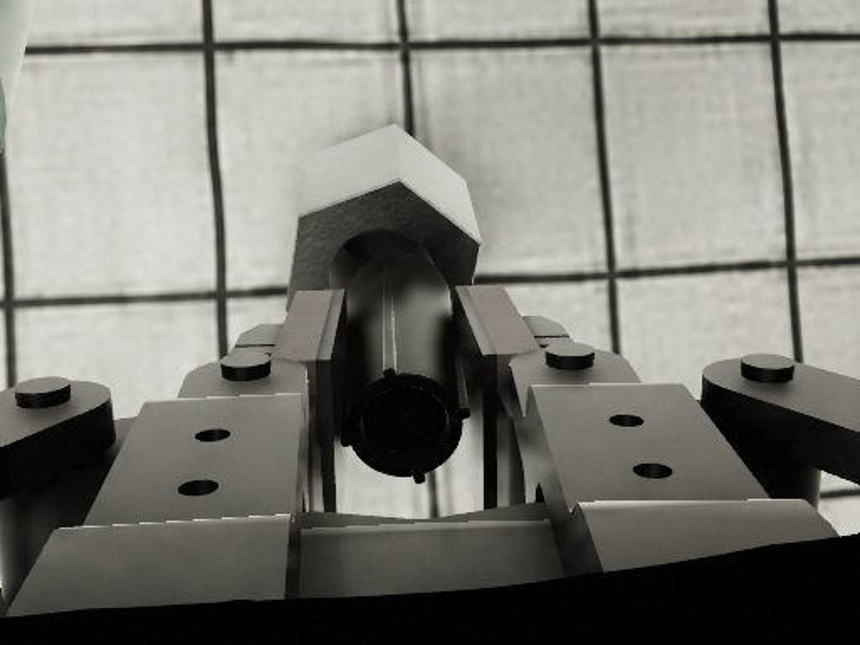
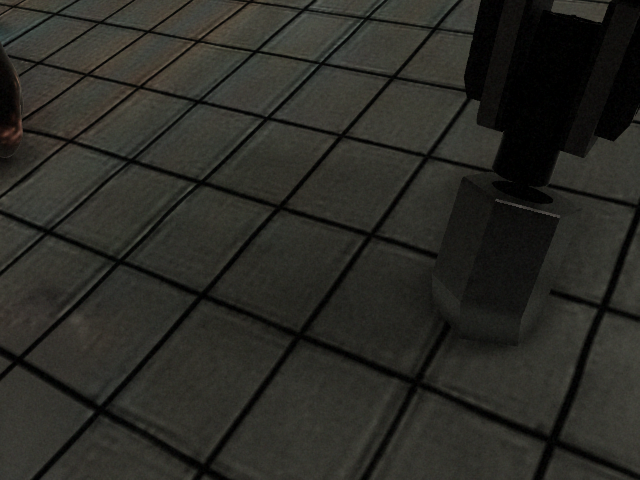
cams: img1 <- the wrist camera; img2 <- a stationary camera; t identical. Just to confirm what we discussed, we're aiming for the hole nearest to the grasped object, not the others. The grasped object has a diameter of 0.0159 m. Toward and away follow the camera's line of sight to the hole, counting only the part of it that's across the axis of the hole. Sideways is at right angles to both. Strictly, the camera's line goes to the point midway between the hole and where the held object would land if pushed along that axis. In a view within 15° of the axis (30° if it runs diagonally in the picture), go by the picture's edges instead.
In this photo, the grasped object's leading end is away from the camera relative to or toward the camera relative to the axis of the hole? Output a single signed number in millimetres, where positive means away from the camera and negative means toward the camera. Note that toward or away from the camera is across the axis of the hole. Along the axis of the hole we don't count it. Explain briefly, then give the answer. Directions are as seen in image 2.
Image 2: leading end at (520, 175), hole at (522, 191)
Image 1: leading end at (398, 301), hole at (382, 278)
Let g be the gap along the axis, d the offset away from image 2's camera, and s the offset to the right in image 2
s ≈ -2.0 mm
In image 2 it looks 4.1 mm out along the axis: 0.97 g + 0.23 d = 4.1
In image 1 it looks 3.6 mm out along the axis: 0.41 g + 0.9 d + 0.14 s = 3.6
Solving: g = 3.6 mm, d = 2.7 mm
Final answer: 2.7

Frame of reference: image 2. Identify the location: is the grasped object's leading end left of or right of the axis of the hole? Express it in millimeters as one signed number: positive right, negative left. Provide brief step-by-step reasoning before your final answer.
Leading end at (520, 175), hole at (522, 191)
Gap along the axis ≈ 3.5 mm
Pushed straight in, it lands at (515, 187)
Its miss has a component of 7.6 px left
Scale that way ≈ 3.81 px/mm
Offset = 7.6 / 3.81 = 2.0 mm
Final answer: -2.0

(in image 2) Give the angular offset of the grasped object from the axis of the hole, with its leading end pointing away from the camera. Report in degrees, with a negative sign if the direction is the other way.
5
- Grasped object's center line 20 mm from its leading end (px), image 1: (401, 353)
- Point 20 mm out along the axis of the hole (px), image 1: (384, 337)
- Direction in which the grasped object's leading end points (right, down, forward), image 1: [-0.05, -0.37, 0.93]
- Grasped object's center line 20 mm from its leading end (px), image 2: (544, 103)
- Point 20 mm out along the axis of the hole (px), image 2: (548, 119)
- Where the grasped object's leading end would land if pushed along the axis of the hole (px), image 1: (398, 291)

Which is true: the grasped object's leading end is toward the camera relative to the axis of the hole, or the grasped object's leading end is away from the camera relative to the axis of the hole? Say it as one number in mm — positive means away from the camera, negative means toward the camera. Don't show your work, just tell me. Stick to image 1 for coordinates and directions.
2.4

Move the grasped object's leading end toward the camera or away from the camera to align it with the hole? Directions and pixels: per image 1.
Toward
